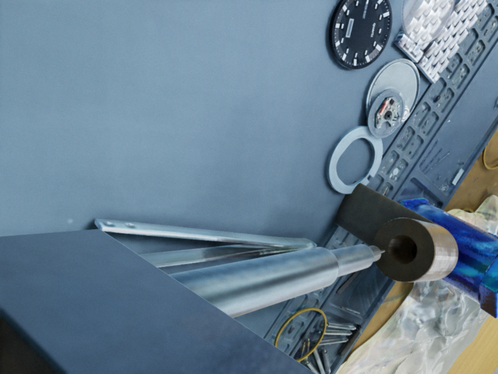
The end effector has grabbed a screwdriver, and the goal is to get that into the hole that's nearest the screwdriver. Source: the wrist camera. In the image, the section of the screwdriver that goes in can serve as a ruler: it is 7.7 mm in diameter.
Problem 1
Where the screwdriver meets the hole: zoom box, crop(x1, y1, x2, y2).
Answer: crop(310, 190, 430, 310)
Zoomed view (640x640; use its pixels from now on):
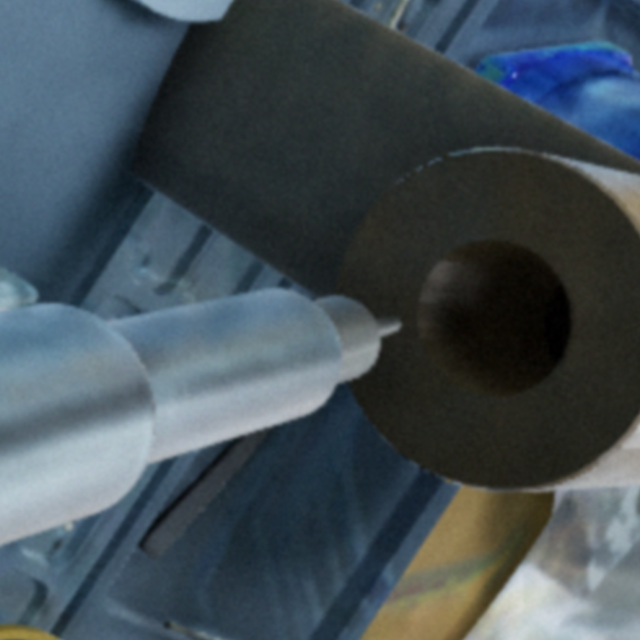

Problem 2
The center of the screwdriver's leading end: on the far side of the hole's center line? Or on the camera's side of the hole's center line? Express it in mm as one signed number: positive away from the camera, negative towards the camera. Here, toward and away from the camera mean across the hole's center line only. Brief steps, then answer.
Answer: Leading end at (393, 324), hole at (492, 318)
Gap along the axis ≈ 7.2 mm
Pushed straight in, it lands at (436, 327)
Its miss has a component of 56.4 px away from the camera
Scale that way ≈ 14.62 px/mm
Offset = 56.4 / 14.62 = 3.9 mm
So: 3.9

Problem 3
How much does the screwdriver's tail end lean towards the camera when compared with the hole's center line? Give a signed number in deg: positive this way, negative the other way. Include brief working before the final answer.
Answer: Leading end at (393, 324)
30 mm back along its center line: (197, 374)
If it were straight, that would be at (184, 308)
The difference has a component of 14.3 px towards the camera
At about 16.32 px/mm, that's 14.3 / 16.32 = 0.9 mm
Its tail end leans asin(0.9 / 30) = 2° that way, so its leading end points away from the camera
So: 2

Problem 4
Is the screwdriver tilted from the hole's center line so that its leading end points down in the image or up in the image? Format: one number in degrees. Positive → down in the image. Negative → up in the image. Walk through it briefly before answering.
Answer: Leading end at (393, 324)
30 mm back along its center line: (197, 374)
If it were straight, that would be at (184, 308)
The difference has a component of 64.5 px down in the image
At about 17.97 px/mm, that's 64.5 / 17.97 = 3.6 mm
Its tail end leans asin(3.6 / 30) = 7° that way, so its leading end points up in the image
So: -7
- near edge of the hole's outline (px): (571, 324)
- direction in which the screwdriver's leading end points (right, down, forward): [0.59, 0.01, 0.81]
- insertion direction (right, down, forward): [0.61, 0.13, 0.79]
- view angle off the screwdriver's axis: 22 deg
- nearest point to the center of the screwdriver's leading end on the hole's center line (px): (452, 314)
